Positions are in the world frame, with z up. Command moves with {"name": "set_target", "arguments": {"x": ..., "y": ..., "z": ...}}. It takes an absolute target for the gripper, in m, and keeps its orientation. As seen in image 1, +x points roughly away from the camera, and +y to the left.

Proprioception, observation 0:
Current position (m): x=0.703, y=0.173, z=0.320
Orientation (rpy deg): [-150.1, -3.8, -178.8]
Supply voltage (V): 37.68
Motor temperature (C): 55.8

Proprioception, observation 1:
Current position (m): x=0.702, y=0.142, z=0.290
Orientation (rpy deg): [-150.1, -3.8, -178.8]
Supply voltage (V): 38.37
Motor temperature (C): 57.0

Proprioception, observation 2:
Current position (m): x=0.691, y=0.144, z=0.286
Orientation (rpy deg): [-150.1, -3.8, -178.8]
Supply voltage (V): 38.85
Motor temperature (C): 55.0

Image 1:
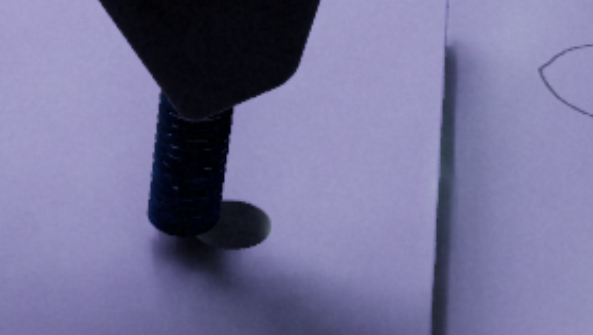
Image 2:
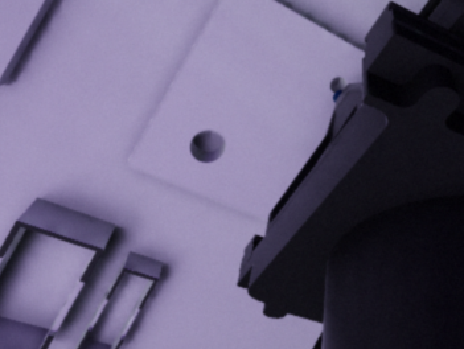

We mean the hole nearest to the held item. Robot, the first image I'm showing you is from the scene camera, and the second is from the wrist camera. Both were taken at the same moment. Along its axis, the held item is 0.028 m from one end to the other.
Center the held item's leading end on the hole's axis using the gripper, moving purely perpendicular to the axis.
{"name": "set_target", "arguments": {"x": 0.694, "y": 0.139, "z": 0.286}}

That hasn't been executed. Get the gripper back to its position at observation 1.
{"name": "set_target", "arguments": {"x": 0.702, "y": 0.142, "z": 0.290}}

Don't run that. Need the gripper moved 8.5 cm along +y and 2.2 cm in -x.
{"name": "set_target", "arguments": {"x": 0.669, "y": 0.229, "z": 0.286}}
